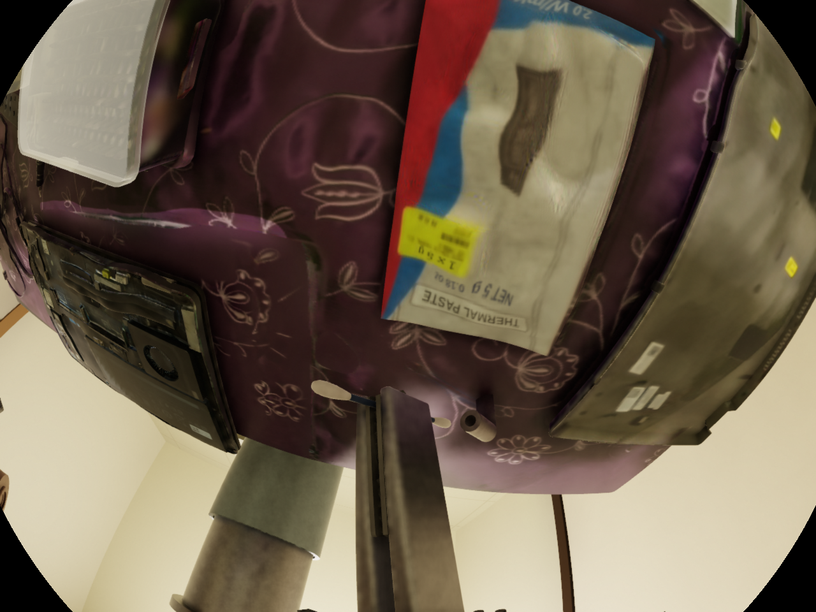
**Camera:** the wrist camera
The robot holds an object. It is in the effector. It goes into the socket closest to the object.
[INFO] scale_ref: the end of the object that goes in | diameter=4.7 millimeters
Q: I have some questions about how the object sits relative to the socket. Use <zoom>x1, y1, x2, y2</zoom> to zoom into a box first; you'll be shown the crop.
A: <zoom>400, 380, 500, 480</zoom>
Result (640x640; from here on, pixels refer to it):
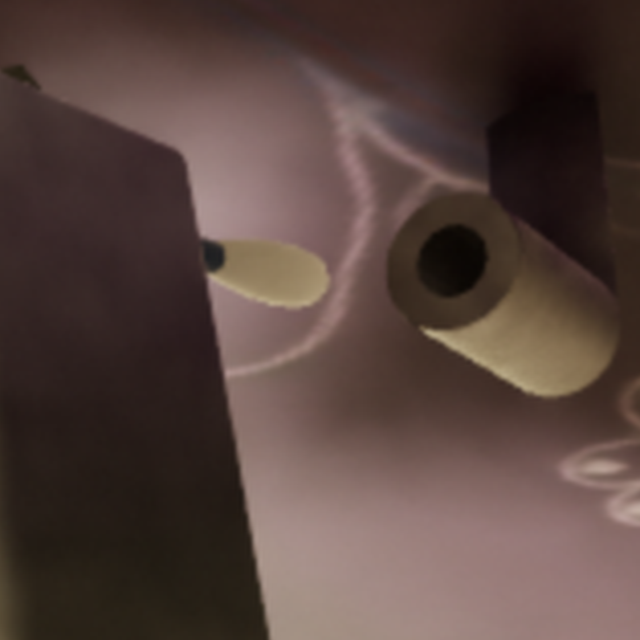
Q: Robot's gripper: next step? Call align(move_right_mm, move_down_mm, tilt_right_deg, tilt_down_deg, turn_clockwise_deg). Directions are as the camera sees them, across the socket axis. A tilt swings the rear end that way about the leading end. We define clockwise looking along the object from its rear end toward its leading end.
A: align(4.5, -5.6, 3, -8, 0)
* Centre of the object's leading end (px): (317,283)
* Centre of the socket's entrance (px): (451,261)
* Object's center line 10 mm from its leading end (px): (248,266)
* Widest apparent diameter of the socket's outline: 77 px
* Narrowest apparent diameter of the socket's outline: 66 px
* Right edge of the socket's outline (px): (487,251)
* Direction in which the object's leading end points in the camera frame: [0.59, 0.42, 0.69]
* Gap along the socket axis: 17 mm
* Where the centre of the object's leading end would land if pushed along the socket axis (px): (408,336)
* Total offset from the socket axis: 7 mm
